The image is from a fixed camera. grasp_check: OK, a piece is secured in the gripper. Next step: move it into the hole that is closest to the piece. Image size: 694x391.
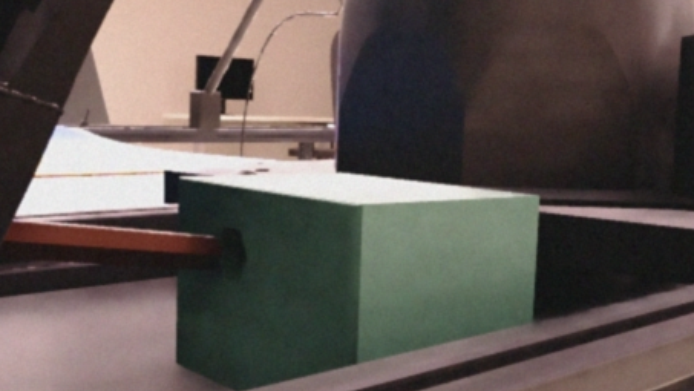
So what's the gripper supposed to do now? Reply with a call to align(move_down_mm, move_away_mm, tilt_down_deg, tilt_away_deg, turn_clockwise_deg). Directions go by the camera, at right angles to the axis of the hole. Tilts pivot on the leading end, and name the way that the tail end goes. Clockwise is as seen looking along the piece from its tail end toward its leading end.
align(0.5, -4.3, 7, 1, 0)
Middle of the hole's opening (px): [231, 254]
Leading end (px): [212, 253]
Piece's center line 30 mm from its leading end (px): [58, 241]
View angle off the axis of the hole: 58°
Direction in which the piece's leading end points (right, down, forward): [0.79, 0.09, 0.60]
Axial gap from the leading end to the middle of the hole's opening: 1.4 mm
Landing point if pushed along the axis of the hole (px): [219, 252]
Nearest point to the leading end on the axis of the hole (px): [224, 254]
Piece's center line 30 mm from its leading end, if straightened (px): [57, 265]
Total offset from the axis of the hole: 4.3 mm
